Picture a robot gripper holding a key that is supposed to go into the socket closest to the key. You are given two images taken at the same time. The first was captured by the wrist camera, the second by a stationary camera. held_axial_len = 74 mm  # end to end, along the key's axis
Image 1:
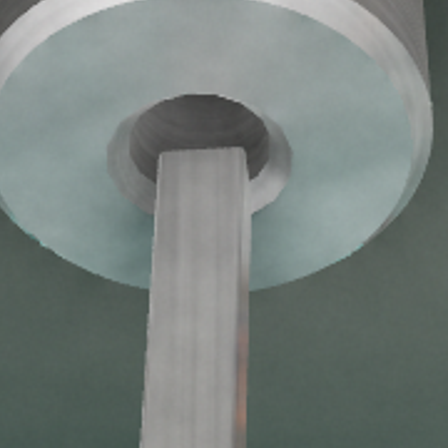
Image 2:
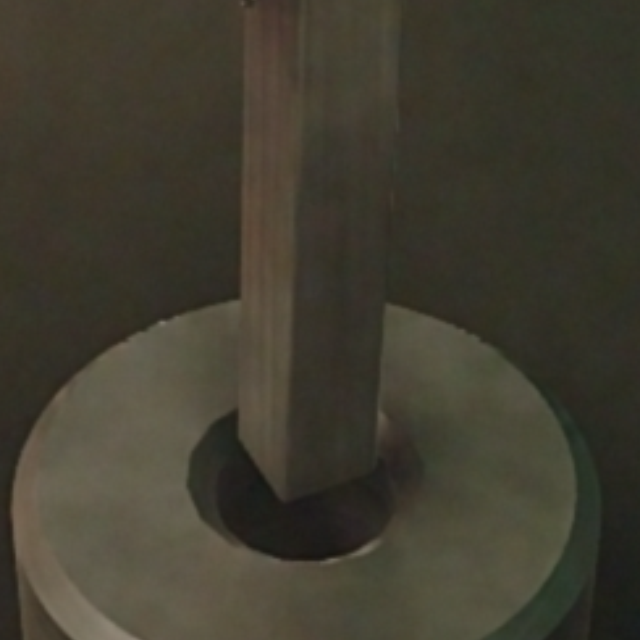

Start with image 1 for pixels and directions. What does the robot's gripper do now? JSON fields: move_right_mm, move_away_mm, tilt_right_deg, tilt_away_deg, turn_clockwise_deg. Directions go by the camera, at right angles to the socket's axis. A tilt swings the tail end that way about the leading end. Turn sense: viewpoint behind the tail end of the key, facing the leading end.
{"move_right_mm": -0.7, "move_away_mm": -0.3, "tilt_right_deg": 1, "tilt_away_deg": -1, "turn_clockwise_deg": 0}
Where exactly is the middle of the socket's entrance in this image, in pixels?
[199, 162]
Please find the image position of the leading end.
[206, 174]
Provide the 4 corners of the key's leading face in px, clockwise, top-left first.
[158, 147], [244, 142], [251, 200], [169, 204]
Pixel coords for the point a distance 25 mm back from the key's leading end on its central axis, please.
[196, 394]
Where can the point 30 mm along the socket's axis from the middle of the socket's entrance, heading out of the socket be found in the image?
[192, 426]
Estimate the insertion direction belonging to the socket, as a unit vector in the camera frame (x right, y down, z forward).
[0.03, -0.86, 0.51]
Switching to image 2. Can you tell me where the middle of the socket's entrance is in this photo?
[305, 475]
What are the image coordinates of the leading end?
[306, 456]
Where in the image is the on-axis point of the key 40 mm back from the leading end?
[323, 25]
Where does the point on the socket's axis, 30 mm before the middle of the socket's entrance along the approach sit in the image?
[308, 163]
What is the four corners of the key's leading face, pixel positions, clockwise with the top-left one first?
[234, 438], [329, 405], [379, 475], [282, 509]
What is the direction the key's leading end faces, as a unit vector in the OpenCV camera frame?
[0.00, 0.73, 0.68]
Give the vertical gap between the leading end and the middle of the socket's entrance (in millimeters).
1.2 mm
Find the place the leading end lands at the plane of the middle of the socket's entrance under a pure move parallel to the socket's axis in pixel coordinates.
[306, 468]
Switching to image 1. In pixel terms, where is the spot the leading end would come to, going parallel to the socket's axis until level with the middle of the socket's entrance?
[206, 164]
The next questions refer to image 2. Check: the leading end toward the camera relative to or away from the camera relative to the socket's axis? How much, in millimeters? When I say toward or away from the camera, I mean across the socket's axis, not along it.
away, 0.7 mm
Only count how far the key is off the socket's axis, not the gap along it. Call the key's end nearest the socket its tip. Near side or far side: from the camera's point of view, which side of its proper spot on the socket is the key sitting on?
Far side
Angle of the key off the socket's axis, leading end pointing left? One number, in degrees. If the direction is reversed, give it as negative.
1
